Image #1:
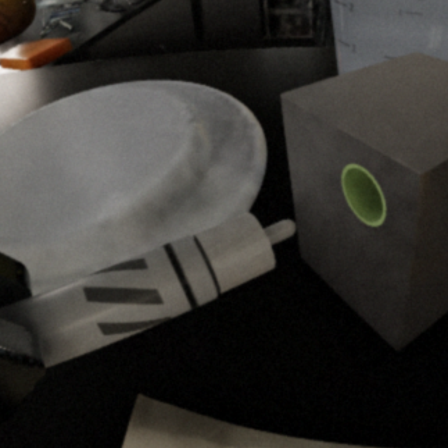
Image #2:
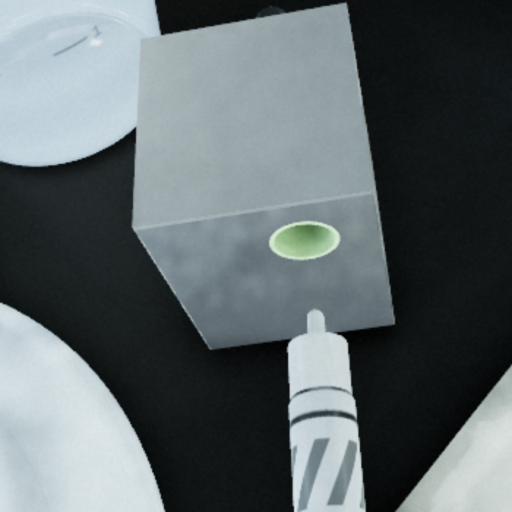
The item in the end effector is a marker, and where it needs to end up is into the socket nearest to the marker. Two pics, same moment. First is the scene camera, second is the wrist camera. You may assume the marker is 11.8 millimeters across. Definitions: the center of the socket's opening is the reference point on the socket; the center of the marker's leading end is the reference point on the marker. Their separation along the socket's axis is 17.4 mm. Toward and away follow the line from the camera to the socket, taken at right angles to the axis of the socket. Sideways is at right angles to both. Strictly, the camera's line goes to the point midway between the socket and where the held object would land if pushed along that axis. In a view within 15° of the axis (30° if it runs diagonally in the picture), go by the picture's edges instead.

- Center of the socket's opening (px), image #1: [362, 195]
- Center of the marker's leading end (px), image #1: [294, 224]
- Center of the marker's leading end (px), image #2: [315, 310]
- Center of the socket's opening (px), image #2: [304, 241]
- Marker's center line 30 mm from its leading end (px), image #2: [326, 466]
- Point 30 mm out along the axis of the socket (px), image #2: [316, 378]
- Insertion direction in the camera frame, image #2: [-0.07, -0.85, 0.52]
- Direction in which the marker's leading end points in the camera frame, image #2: [-0.06, -0.84, 0.54]
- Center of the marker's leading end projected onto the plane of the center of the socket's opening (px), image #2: [308, 233]
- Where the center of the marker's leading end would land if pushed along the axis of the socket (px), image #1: [366, 188]

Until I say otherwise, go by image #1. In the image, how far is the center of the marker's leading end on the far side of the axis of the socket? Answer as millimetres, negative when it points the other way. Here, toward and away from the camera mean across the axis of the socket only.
-3

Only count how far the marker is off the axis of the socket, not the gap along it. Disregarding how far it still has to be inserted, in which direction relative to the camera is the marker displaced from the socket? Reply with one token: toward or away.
toward

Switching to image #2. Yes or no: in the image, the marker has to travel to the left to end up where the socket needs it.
Yes
